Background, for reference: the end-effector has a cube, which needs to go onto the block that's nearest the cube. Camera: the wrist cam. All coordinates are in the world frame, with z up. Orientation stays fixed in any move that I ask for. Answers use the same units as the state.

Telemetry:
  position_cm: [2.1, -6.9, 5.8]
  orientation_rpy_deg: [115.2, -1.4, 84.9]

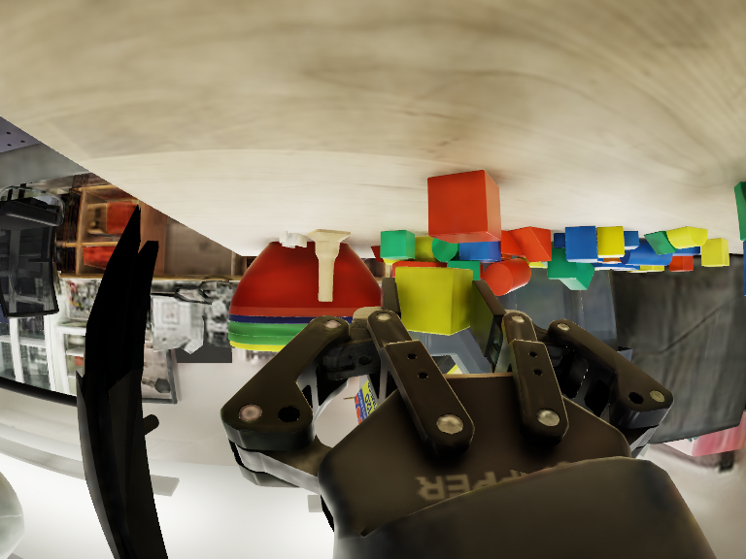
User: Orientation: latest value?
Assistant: [115.2, -1.4, 84.9]
